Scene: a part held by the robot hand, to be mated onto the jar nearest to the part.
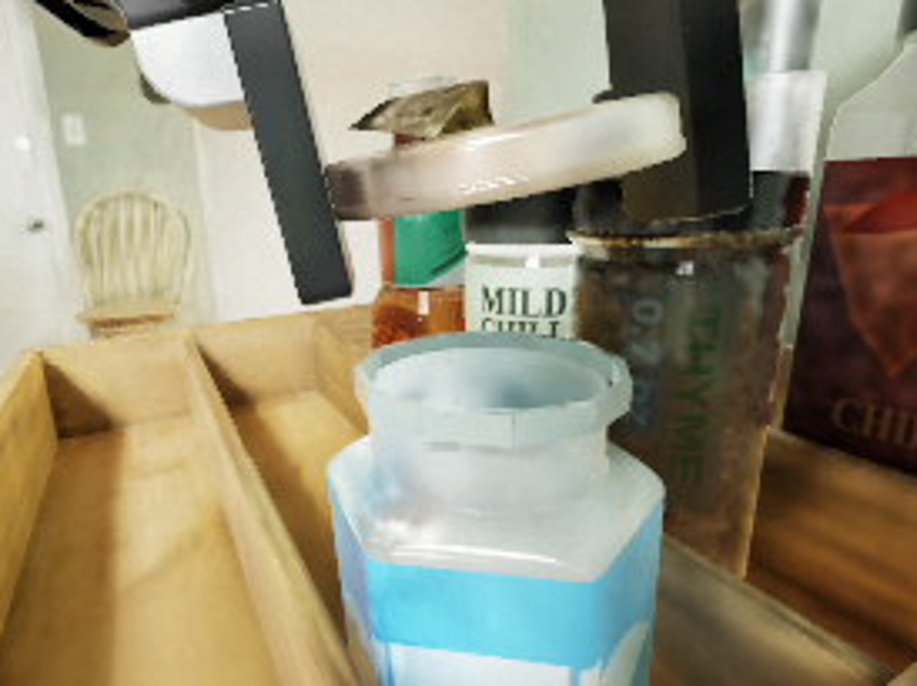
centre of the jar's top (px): [487, 363]
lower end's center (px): [490, 184]
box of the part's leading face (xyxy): [322, 149, 684, 223]
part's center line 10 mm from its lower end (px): [480, 112]
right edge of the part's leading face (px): [676, 149]
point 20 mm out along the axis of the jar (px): [487, 236]
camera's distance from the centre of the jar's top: 8.9 cm
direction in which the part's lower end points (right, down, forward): [0.20, 0.93, 0.31]
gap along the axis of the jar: 27.4 mm
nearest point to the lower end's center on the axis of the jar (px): [488, 184]
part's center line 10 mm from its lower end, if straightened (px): [491, 111]
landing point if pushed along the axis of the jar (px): [490, 363]

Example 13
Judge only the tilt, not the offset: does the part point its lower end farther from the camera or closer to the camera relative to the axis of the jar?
farther

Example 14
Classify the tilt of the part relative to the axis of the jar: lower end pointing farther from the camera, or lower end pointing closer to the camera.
farther

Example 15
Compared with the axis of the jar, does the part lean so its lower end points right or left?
right

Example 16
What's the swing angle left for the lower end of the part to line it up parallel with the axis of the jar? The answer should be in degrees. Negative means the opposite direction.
+8.2
